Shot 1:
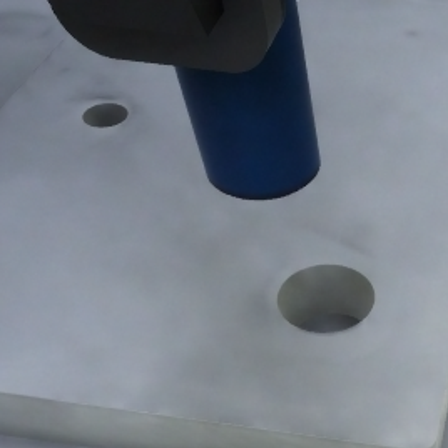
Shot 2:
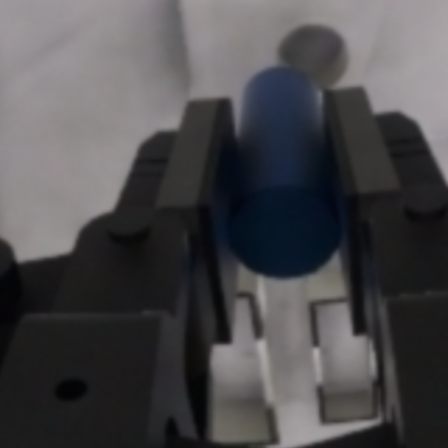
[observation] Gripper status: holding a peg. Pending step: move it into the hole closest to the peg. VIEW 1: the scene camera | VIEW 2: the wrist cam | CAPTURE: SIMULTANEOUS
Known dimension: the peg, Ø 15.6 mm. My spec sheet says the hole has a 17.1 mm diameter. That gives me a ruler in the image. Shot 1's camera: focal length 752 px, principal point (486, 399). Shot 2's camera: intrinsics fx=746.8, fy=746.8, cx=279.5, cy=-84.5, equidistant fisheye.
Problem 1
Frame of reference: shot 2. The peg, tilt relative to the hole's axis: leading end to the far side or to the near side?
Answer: far side

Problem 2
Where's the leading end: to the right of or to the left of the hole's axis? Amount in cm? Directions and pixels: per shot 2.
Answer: left, 0.79 cm

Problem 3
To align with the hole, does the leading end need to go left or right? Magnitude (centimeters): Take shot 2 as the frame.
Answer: right, 0.79 cm

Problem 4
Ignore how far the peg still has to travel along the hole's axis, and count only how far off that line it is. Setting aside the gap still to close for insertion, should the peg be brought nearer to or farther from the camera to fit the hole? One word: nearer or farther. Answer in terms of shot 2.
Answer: farther

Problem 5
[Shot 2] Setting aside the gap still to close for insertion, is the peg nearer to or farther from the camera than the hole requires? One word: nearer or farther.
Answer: nearer
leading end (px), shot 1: (264, 167)
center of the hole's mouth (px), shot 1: (326, 296)
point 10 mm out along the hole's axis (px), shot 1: (321, 255)
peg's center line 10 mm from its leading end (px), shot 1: (249, 102)
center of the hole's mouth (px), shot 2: (312, 58)
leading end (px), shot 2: (280, 102)
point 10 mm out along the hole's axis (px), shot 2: (315, 74)
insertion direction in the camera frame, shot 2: [-0.02, -0.17, 0.99]
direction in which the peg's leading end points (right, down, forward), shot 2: [-0.01, -0.14, 0.99]
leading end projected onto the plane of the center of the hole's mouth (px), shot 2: (278, 46)
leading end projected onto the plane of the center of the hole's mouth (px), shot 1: (292, 325)

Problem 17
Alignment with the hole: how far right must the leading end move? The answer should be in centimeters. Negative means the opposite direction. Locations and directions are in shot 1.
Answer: +0.65

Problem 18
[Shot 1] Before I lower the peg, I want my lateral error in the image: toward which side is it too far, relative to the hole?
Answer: The left.
